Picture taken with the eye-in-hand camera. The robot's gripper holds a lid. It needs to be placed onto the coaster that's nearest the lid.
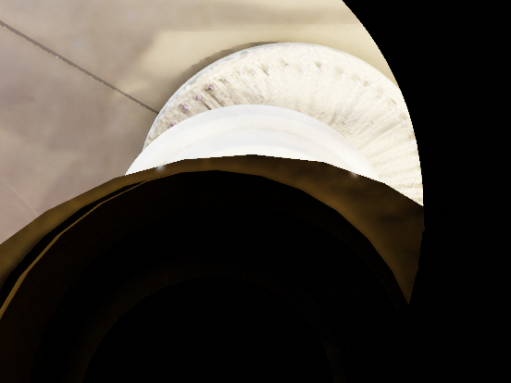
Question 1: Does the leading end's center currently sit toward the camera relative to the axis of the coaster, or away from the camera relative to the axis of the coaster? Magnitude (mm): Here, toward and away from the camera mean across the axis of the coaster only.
Away, 3.6 mm

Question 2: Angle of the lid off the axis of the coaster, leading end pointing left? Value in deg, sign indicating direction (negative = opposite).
-1.0

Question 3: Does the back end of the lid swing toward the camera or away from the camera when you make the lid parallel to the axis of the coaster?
Away

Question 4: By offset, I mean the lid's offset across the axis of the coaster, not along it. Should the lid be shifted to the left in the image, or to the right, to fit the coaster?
It should be shifted to the right.

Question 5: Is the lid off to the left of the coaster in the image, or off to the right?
It's off to the left.
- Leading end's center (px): [251, 247]
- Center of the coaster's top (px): [288, 195]
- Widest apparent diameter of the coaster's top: 299 px
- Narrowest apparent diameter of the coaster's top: 267 px
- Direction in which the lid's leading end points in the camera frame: [-0.05, -0.27, 0.96]
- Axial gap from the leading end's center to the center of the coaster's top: 23.0 mm
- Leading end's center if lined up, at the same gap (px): [297, 226]
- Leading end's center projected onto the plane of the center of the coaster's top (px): [247, 214]
